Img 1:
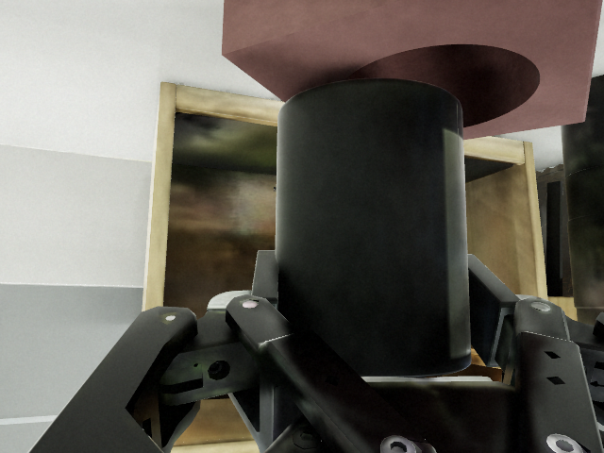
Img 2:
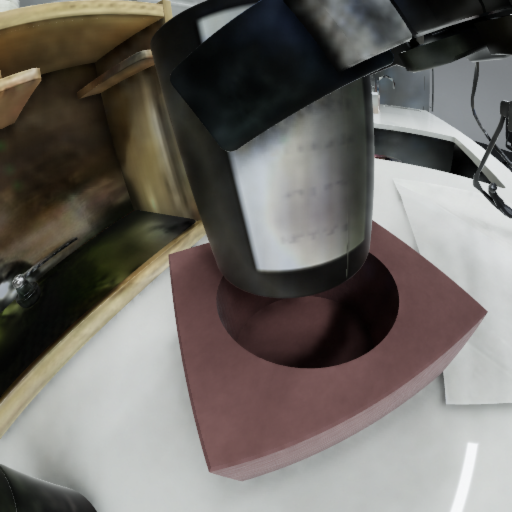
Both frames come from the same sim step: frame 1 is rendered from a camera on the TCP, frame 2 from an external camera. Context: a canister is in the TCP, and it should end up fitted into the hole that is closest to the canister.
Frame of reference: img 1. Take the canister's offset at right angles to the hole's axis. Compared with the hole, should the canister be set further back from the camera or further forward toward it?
Further forward
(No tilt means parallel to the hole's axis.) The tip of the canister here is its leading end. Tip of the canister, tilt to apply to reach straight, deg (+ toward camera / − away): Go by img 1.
-4°
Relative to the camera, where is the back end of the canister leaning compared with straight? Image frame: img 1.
Away from the camera
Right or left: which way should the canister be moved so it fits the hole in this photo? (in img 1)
right
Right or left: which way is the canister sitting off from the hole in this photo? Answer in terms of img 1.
left
